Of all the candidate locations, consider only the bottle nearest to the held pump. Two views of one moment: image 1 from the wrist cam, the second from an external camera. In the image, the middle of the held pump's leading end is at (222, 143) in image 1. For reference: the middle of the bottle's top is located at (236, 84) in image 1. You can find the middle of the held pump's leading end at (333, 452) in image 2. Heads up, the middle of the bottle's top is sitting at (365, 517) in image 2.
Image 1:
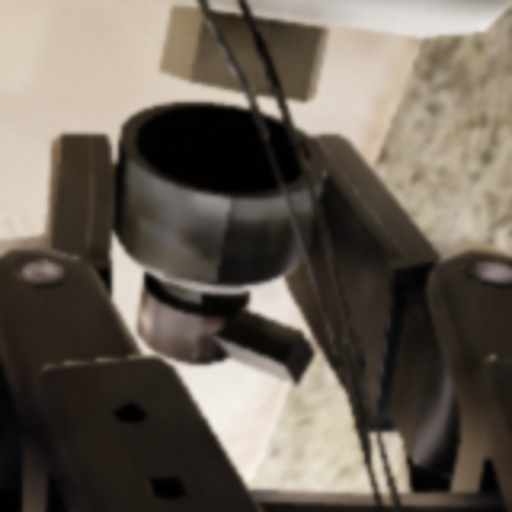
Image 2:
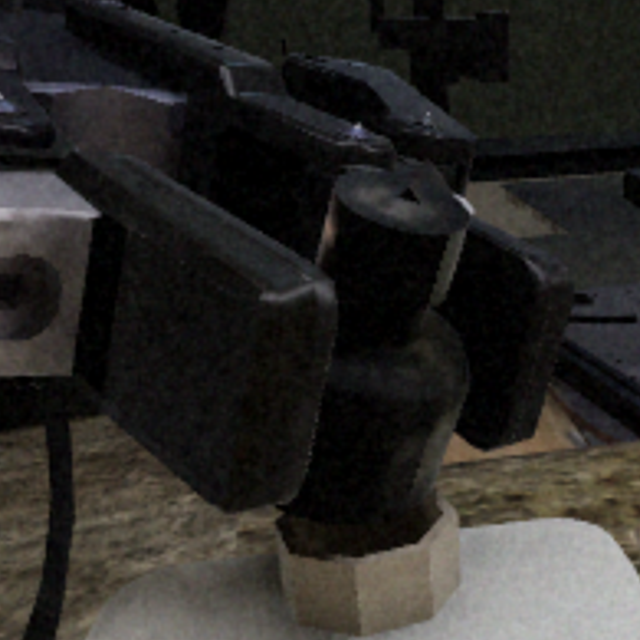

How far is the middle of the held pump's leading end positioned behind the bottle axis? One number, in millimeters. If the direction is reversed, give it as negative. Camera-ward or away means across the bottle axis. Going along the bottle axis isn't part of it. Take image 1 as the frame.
-3.6
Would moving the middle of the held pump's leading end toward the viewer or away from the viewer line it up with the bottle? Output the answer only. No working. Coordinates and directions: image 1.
Away
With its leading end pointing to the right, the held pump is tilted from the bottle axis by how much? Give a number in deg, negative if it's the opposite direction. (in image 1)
-1.3
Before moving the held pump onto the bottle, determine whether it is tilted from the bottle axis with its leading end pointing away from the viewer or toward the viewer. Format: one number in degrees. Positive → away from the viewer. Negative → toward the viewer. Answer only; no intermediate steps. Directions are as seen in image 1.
-22.7
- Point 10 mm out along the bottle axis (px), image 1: (220, 162)
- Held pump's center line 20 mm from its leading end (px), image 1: (199, 272)
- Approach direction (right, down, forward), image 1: [0.18, -0.97, -0.17]
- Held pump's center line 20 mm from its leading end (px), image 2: (378, 295)
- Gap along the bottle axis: 7.0 mm
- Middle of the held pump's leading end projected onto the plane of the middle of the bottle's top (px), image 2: (338, 510)
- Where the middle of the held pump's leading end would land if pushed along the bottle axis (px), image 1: (234, 87)
